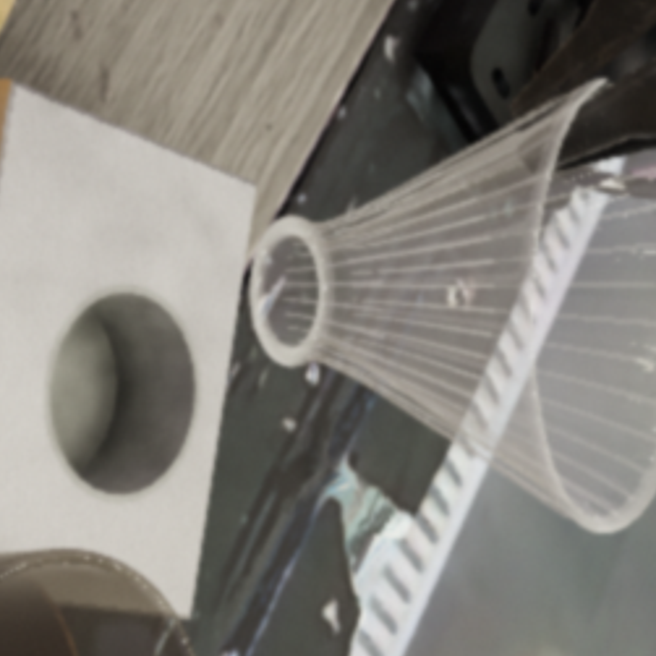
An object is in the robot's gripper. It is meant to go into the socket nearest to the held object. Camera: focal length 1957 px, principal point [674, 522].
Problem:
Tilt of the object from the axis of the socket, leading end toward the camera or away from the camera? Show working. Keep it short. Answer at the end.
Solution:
Leading end at [287, 291]
50 mm back along its center line: [490, 299]
If it were straight, that would be at [473, 300]
The difference has a component of 18.6 px away from the camera
At about 2.6 px/mm, that's 18.6 / 2.6 = 7.2 mm
Its back end leans asin(7.2 / 50) = 8° that way, so its leading end points toward the camera
=> toward
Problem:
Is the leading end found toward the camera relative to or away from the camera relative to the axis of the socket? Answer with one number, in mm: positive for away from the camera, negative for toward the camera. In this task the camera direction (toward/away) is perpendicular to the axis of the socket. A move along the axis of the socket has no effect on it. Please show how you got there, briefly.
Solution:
Leading end at [287, 291], socket at [125, 394]
Gap along the axis ≈ 30.5 mm
Pushed straight in, it lands at [183, 286]
Its miss has a component of 52.9 px away from the camera
Scale that way ≈ 3.08 px/mm
Offset = 52.9 / 3.08 = 17.2 mm
=> 17.2
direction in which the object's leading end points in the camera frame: [-0.94, -0.07, 0.33]
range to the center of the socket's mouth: 45.8 cm
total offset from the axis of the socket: 30.7 mm
